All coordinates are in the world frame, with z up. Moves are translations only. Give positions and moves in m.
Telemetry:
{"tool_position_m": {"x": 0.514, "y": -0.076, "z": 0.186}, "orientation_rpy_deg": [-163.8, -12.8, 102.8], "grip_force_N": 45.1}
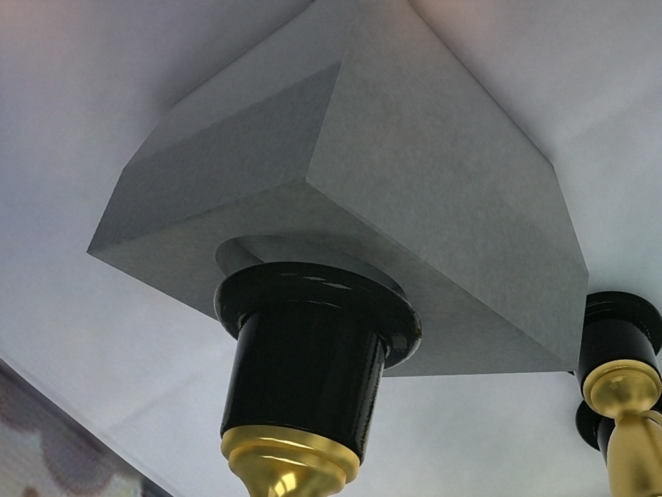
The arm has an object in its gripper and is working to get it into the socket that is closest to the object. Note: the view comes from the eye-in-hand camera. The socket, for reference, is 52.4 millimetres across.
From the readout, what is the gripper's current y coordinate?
-0.076 m

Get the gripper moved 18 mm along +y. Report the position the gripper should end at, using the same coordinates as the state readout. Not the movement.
{"x": 0.514, "y": -0.058, "z": 0.186}
